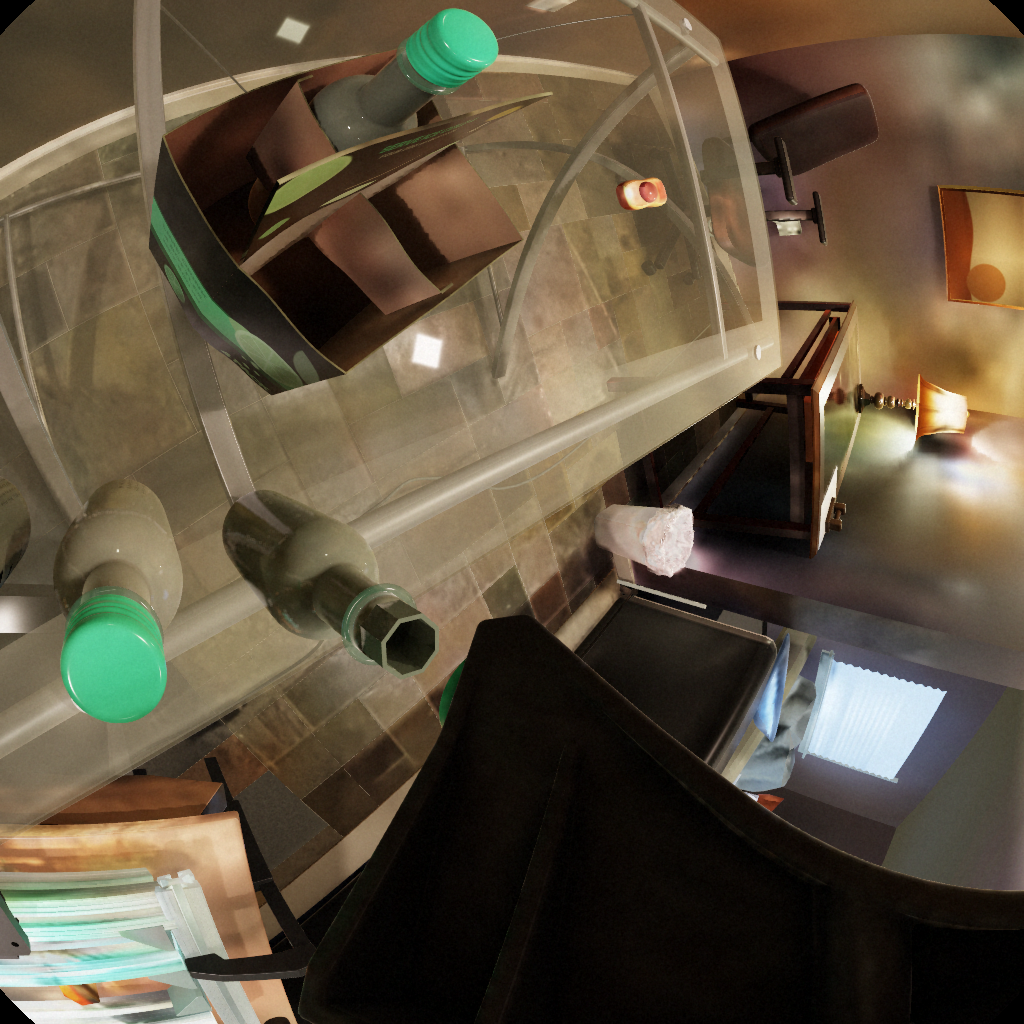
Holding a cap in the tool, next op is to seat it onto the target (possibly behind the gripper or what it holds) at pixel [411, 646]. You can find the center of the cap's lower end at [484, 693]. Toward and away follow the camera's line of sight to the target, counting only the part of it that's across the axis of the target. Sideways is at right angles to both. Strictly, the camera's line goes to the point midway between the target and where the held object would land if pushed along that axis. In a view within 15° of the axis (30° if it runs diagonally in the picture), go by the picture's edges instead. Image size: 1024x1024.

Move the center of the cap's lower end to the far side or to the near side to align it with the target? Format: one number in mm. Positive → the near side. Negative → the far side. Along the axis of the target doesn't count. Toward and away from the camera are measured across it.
-3

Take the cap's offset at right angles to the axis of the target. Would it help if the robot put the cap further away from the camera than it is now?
Yes

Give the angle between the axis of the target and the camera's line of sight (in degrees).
40°

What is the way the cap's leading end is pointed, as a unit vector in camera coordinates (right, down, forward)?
[-0.69, -0.19, 0.70]

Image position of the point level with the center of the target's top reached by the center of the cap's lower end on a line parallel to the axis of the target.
[405, 640]
